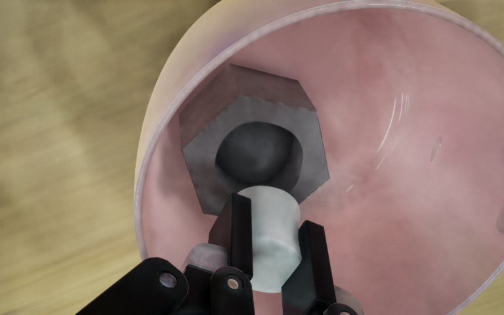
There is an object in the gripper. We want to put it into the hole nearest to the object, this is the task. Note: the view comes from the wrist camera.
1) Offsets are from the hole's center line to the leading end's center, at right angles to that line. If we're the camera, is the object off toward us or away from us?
away from us

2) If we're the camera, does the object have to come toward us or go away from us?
toward us

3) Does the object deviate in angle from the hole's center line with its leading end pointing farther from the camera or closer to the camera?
Closer

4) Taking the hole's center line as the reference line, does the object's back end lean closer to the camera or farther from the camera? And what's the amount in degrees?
Farther, 7.7°

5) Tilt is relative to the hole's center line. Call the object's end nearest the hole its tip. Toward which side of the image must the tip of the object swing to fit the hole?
Left

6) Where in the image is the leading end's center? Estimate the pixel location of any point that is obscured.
(262, 210)

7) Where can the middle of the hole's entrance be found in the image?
(258, 164)

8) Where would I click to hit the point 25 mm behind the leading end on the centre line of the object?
(261, 261)

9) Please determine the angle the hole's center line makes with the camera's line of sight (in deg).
30.0°

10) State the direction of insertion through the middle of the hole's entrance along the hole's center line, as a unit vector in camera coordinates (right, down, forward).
[-0.14, -0.46, 0.87]

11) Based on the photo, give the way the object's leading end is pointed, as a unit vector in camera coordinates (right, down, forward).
[0.03, -0.62, 0.78]

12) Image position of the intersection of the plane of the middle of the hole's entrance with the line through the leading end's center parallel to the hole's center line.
(259, 201)

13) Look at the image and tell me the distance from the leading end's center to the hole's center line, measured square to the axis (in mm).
17 mm
